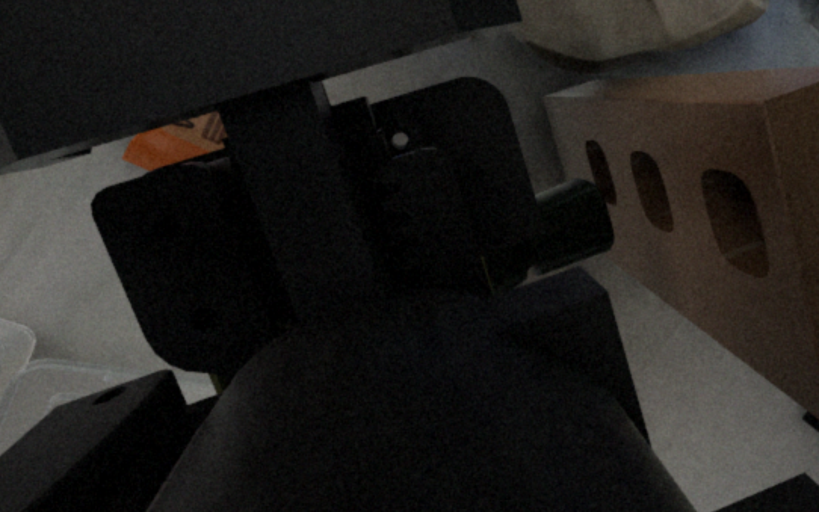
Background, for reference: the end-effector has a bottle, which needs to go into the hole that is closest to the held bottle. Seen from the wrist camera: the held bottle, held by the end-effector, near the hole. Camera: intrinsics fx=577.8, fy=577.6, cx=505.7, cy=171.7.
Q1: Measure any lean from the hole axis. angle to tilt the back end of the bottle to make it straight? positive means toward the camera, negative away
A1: -7°
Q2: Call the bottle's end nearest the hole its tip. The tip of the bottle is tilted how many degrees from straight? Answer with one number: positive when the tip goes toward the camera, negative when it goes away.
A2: -7°
